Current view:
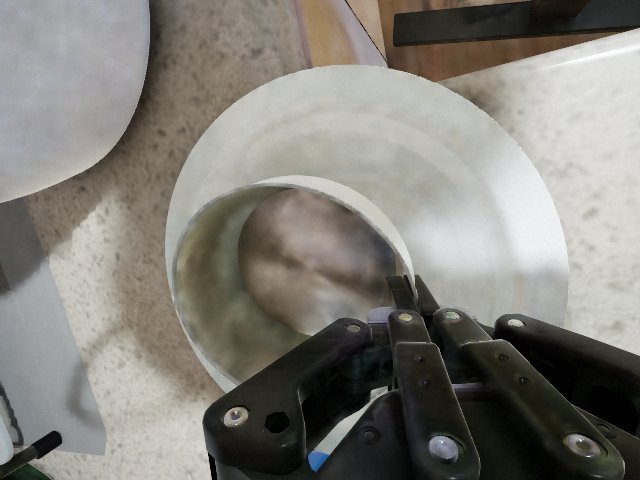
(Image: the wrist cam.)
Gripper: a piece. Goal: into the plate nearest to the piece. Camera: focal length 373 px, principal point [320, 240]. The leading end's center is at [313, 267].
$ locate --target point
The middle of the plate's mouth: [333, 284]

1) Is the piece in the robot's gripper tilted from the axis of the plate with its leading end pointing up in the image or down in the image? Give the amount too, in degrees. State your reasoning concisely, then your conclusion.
Leading end at [313, 267]
30 mm back along its center line: [295, 296]
If it were straight, that would be at [291, 286]
The difference has a component of 9.7 px down in the image
At about 2.08 px/mm, that's 9.7 / 2.08 = 4.7 mm
Its tail end leans asin(4.7 / 30) = 9° that way, so its leading end points up in the image
So: Up, 9°
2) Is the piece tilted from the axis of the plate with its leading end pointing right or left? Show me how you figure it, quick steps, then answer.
Leading end at [313, 267]
30 mm back along its center line: [295, 296]
If it were straight, that would be at [291, 286]
The difference has a component of 3.3 px right
At about 2.06 px/mm, that's 3.3 / 2.06 = 1.6 mm
Its tail end leans asin(1.6 / 30) = 3° that way, so its leading end points left
So: Left
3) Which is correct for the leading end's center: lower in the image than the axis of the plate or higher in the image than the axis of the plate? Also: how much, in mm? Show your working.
Leading end at [313, 267], plate at [333, 284]
Gap along the axis ≈ 19.4 mm
Pushed straight in, it lands at [324, 257]
Its miss has a component of 25.5 px up in the image
Scale that way ≈ 1.66 px/mm
Offset = 25.5 / 1.66 = 15.4 mm
So: Higher, 15.4 mm
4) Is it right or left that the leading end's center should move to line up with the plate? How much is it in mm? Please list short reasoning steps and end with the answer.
Leading end at [313, 267], plate at [333, 284]
Gap along the axis ≈ 19.4 mm
Pushed straight in, it lands at [324, 257]
Its miss has a component of 9.0 px left
Scale that way ≈ 1.67 px/mm
Offset = 9.0 / 1.67 = 5.4 mm
So: Right, 5.4 mm
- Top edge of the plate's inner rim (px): [334, 93]
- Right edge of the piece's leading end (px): [400, 273]
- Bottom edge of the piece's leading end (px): [316, 338]
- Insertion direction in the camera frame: [0.31, -0.22, 0.92]
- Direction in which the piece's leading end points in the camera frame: [0.26, -0.37, 0.89]
